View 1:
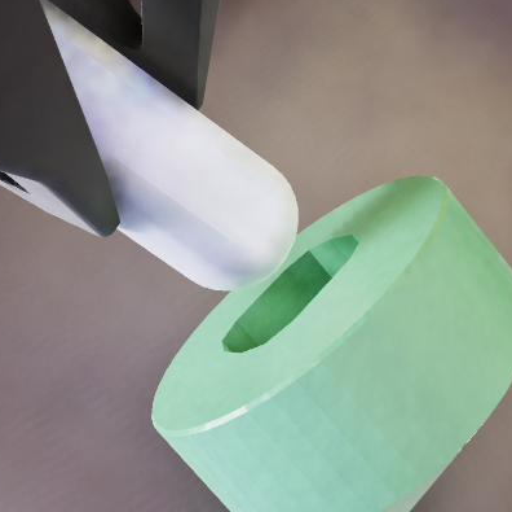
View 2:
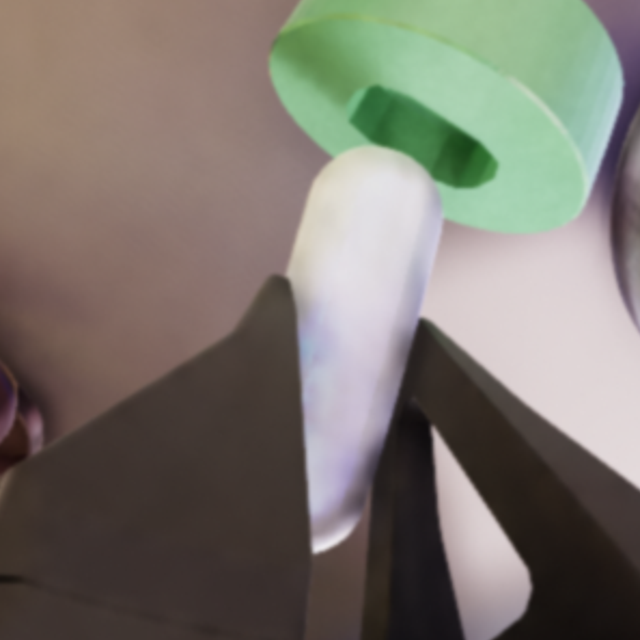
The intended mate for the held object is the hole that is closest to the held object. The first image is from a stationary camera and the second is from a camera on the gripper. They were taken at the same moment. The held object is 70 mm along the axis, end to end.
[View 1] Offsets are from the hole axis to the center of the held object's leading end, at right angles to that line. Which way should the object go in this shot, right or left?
It should go left.
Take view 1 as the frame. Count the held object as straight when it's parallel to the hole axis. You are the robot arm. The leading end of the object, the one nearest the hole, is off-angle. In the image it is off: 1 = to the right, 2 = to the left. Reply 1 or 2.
1
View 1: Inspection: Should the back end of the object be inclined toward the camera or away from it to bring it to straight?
The back end should be inclined 2° away from the camera.
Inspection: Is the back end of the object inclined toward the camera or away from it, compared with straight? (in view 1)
The back end is inclined 2° toward the camera.
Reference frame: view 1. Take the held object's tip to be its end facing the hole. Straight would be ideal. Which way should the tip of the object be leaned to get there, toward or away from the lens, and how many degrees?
Toward the lens, 2°
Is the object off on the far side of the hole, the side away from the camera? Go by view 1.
Yes
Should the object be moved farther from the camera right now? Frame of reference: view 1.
No
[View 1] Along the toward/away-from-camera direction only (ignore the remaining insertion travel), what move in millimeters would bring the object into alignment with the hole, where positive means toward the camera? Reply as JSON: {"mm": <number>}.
{"mm": 2.4}
